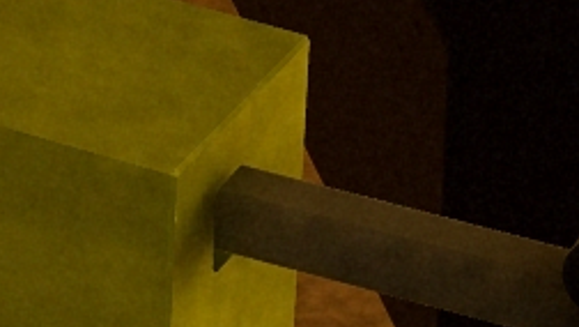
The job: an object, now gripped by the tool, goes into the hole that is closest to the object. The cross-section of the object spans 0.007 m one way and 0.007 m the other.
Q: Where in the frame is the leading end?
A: (229, 207)
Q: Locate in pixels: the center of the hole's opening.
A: (230, 226)
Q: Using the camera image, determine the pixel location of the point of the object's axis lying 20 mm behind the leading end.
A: (413, 255)
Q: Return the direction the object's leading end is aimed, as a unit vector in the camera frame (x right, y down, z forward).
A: [-0.89, -0.25, 0.38]
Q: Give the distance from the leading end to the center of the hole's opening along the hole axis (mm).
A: 1
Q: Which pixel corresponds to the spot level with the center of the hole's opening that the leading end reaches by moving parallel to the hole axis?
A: (216, 203)
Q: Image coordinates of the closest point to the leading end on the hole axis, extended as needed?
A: (243, 230)
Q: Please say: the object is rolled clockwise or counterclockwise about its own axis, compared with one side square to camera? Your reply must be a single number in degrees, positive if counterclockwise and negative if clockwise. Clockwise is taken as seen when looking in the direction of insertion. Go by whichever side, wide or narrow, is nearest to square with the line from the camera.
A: 35
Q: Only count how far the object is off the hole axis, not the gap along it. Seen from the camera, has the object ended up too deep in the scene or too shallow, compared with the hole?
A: Too shallow
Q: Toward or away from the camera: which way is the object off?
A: Toward the camera
